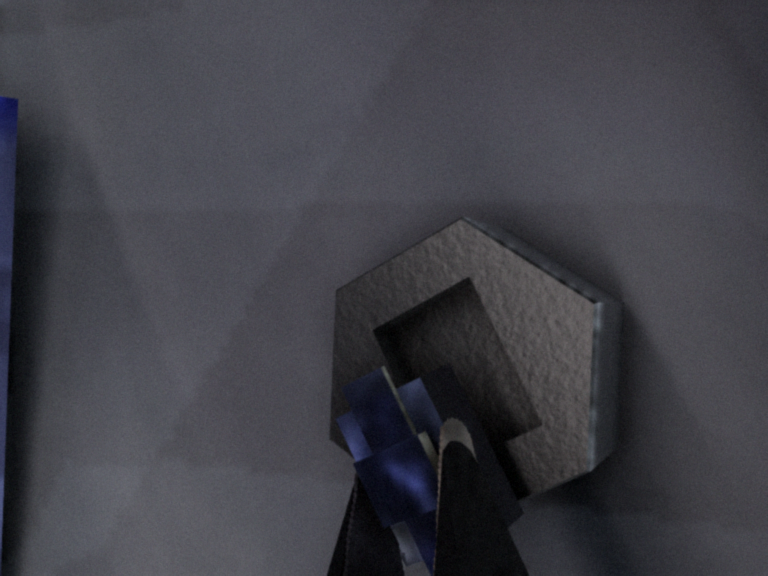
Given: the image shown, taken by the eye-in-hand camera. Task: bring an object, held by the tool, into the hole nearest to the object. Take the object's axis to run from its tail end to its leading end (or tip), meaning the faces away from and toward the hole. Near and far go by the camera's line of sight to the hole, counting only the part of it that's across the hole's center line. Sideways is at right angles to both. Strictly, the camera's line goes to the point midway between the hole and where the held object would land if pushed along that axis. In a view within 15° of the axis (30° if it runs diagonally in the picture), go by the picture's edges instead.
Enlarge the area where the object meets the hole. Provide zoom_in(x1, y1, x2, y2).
zoom_in(180, 116, 640, 576)
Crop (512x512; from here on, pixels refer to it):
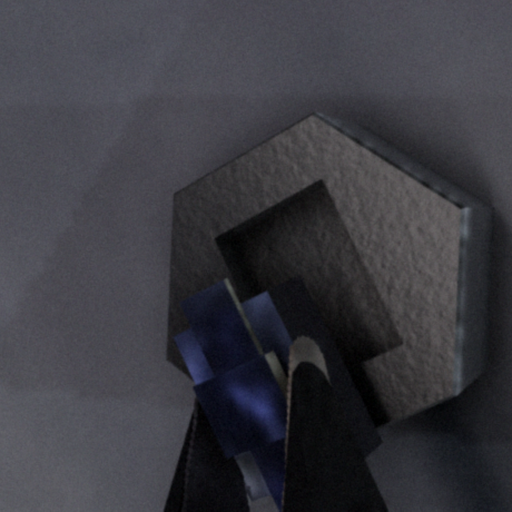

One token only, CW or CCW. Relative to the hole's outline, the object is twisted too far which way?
CW

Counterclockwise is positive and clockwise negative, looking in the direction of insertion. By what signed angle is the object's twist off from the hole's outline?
-2°

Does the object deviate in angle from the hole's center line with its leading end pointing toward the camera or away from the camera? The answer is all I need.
toward

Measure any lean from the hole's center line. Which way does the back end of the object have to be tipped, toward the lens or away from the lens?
Toward the lens

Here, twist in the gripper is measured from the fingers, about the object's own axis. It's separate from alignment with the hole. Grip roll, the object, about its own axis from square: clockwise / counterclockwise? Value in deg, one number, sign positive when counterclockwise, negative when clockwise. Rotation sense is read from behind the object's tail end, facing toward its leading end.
-1

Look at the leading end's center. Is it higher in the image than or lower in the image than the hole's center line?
lower

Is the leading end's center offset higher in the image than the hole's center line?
no

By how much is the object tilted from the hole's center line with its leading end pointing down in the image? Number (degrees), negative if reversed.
-7

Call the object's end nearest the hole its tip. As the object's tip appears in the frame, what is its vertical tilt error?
Tip tilted up

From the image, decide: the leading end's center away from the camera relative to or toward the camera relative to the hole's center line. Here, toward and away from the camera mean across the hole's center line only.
away

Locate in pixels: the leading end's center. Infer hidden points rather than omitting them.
[291, 378]

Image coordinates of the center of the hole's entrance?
[304, 288]

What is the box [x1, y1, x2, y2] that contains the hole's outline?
[214, 178, 403, 397]

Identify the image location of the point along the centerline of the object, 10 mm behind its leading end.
[254, 402]

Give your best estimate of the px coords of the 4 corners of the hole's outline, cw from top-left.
[214, 238], [321, 178], [403, 343], [288, 397]

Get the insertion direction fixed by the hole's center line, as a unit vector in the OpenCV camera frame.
[0.41, 0.02, 0.91]

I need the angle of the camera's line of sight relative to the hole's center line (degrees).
20°

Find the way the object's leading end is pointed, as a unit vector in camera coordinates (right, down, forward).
[0.56, -0.18, 0.81]

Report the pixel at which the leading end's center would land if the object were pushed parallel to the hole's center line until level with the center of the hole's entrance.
[301, 373]

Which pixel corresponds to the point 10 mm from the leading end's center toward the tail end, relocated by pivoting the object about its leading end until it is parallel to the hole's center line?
[266, 389]

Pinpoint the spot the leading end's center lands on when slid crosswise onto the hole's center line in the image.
[295, 290]
